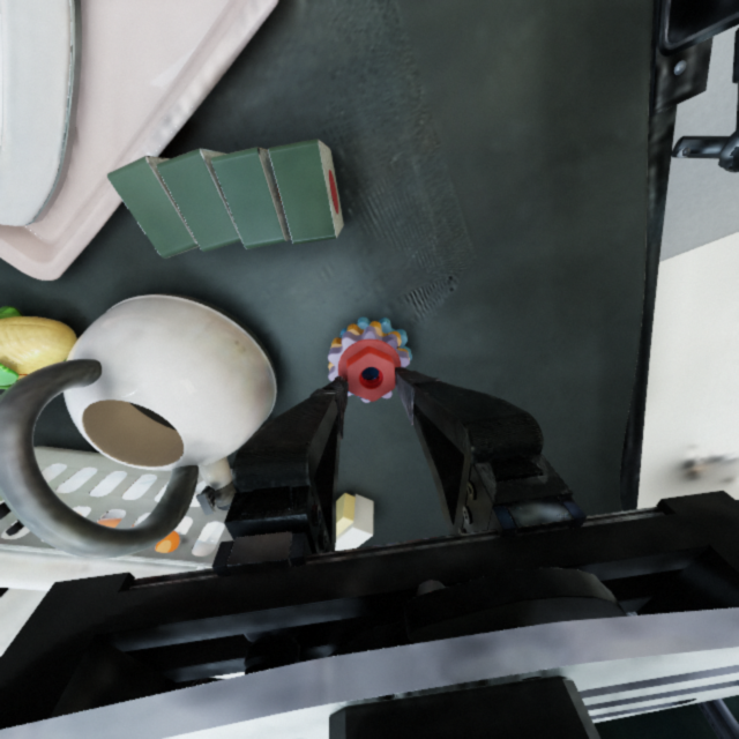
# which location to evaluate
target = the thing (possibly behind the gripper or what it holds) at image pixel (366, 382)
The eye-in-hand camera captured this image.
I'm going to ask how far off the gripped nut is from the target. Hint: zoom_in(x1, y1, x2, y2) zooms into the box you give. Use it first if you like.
zoom_in(310, 300, 450, 440)
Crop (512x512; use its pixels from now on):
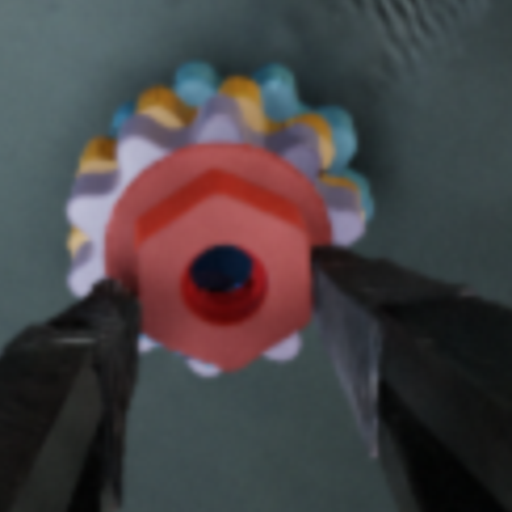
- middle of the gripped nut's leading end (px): (218, 251)
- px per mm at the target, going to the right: 6.1
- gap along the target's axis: 5.7 mm
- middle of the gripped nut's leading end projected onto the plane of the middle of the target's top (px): (219, 230)
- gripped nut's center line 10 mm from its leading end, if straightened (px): (217, 289)

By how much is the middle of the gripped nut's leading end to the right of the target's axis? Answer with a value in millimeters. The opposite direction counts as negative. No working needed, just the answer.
1.2

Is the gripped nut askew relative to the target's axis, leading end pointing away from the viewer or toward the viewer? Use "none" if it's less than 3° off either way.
away

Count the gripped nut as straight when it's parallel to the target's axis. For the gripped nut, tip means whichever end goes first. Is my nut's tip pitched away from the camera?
Yes.

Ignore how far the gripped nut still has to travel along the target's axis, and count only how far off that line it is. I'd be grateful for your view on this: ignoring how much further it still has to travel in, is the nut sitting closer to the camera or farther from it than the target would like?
closer

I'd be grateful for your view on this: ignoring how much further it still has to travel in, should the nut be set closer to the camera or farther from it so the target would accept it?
farther

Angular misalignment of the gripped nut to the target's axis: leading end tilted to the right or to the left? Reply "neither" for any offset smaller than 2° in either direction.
left
